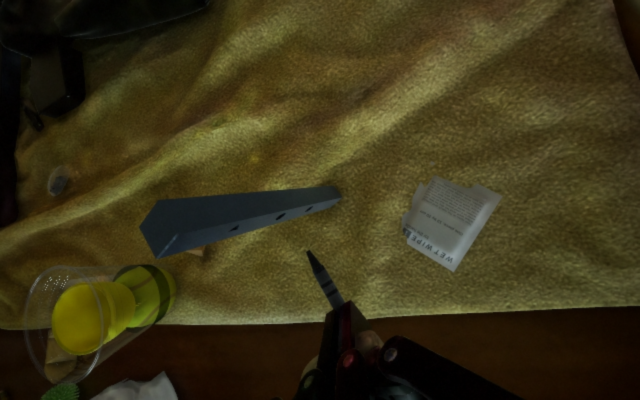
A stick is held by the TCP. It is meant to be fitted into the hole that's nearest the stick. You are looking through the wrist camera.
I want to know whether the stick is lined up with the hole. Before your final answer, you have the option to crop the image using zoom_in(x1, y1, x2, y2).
zoom_in(230, 170, 370, 310)
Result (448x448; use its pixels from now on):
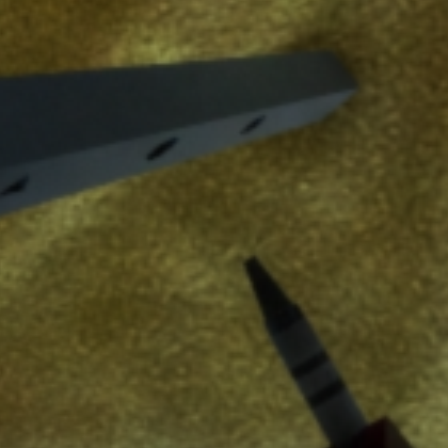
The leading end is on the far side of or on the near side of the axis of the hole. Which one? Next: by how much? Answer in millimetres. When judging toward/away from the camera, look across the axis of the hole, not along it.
Unclear from this view: probably between 8 mm to the near side and 4 mm to the far side. A closer look or another angle would help.
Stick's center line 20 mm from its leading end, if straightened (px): x=309, y=346
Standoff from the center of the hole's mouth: 28 mm
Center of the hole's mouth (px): x=162, y=149
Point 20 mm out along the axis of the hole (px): x=218, y=230
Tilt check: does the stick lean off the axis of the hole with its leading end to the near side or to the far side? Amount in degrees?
3 deg to the far side
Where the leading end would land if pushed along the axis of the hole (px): x=167, y=141
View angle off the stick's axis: 84 deg
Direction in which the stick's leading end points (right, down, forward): [-0.51, -0.82, 0.26]
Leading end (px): x=247, y=257
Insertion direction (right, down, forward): [-0.58, -0.79, 0.20]
